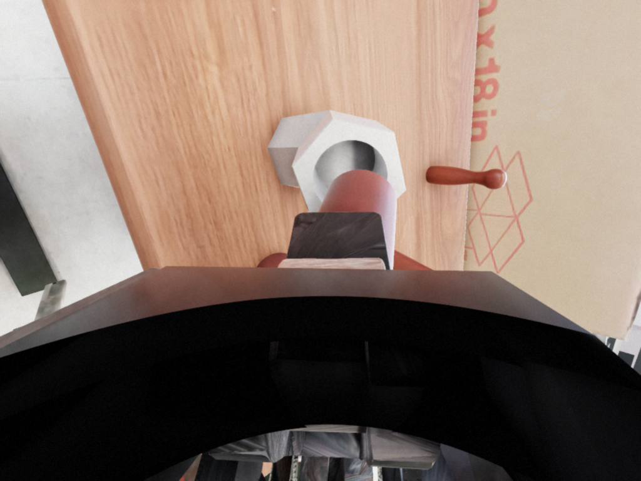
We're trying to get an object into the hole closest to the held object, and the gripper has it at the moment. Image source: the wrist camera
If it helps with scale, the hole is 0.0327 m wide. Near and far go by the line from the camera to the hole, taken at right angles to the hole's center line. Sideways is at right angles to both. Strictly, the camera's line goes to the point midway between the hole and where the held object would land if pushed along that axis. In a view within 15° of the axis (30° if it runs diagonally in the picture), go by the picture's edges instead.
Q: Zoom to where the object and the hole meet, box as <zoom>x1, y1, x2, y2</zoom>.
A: <zoom>230, 110, 390, 270</zoom>
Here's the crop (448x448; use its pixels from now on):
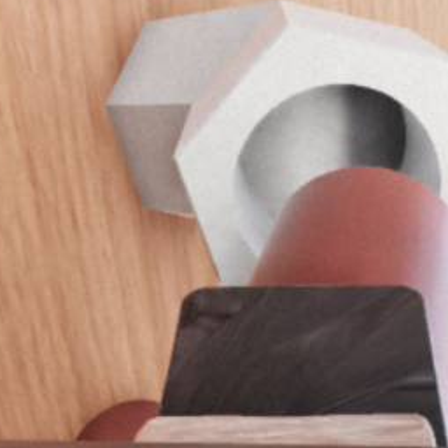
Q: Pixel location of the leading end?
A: (365, 257)
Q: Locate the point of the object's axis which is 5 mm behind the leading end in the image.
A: (361, 276)
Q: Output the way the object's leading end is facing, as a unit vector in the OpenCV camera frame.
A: [0.22, -0.60, 0.77]
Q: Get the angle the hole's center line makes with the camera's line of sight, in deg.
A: 17°
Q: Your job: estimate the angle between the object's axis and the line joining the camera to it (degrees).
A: 31°
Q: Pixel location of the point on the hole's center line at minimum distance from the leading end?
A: (349, 234)
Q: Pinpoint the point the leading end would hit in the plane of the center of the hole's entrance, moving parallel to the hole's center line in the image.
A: (350, 213)
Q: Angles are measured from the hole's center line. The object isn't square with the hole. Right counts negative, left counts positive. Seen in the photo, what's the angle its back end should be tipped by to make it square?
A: -16°
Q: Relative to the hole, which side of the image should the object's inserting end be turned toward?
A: Left
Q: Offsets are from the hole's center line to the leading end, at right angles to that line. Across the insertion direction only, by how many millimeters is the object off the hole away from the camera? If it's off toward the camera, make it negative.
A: +4.0 mm
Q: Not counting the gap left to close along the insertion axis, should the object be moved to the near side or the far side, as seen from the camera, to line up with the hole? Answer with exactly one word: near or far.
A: near
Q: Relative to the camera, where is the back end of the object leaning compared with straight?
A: Away from the camera
